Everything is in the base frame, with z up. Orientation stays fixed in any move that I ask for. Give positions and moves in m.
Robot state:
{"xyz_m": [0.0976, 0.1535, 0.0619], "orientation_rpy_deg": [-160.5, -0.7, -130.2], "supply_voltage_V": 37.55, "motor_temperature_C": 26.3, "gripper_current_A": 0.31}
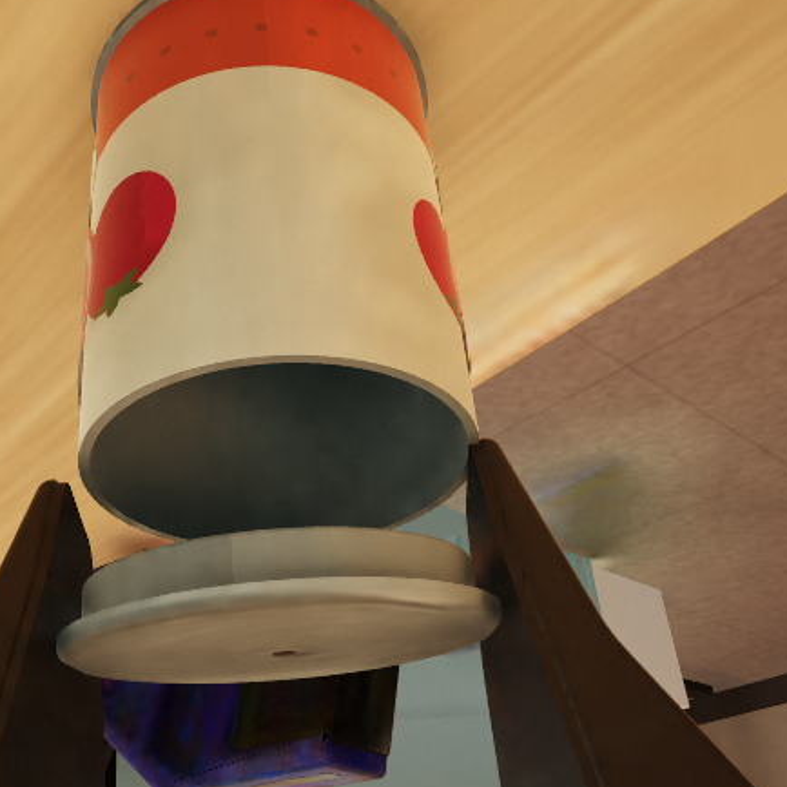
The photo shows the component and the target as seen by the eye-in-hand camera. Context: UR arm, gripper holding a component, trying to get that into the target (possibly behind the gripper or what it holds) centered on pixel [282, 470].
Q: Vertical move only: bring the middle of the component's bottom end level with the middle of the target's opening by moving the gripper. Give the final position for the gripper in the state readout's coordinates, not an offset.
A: [0.0976, 0.1535, 0.0494]

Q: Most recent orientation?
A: [-160.5, -0.7, -130.2]
